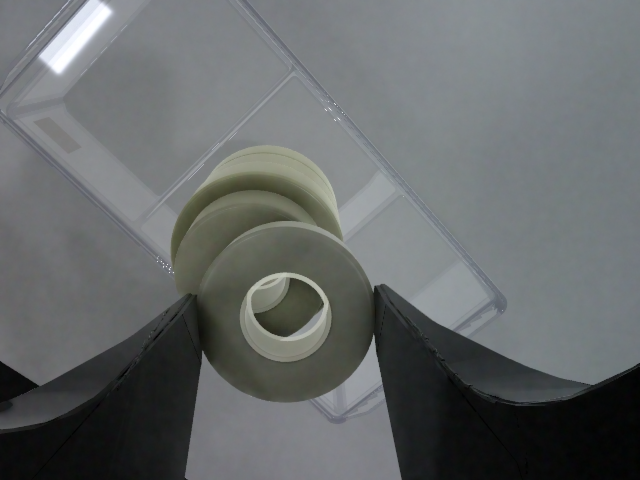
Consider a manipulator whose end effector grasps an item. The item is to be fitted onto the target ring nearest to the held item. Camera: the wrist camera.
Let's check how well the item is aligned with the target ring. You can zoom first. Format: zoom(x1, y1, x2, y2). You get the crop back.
zoom(70, 80, 430, 440)
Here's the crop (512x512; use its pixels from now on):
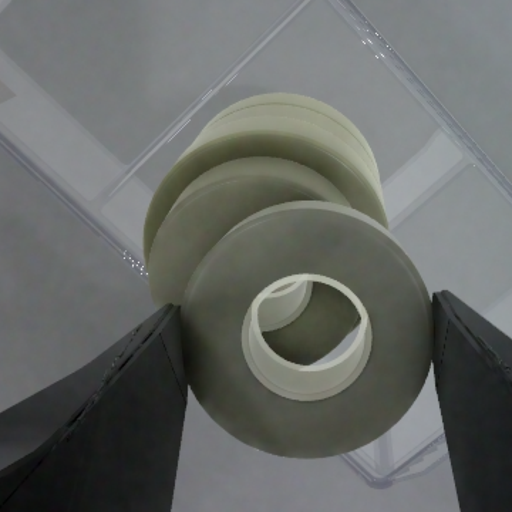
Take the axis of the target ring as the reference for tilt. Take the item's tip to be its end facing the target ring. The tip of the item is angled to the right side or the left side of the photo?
It is angled to the right side.
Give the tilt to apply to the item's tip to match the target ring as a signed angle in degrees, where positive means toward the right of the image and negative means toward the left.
-2°
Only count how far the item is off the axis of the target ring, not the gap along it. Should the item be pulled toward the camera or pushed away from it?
pulled
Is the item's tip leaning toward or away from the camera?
It's leaning away from the camera.
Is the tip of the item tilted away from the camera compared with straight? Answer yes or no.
yes
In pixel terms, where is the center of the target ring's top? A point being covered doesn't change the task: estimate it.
(257,282)
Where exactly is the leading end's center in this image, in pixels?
(309,314)
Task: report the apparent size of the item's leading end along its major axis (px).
231 px
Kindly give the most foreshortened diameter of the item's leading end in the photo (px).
224 px
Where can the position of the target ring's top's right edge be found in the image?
(365,298)
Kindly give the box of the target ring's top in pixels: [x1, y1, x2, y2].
[147, 178, 366, 378]
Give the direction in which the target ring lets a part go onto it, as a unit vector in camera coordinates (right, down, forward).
[-0.02, -0.34, 0.94]
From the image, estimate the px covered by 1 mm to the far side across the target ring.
4.2
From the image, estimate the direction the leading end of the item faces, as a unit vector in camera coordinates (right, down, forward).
[-0.03, -0.13, 0.99]
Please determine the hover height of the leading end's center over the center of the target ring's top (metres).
0.0105 m
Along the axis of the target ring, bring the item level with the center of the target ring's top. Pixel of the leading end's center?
(311,293)
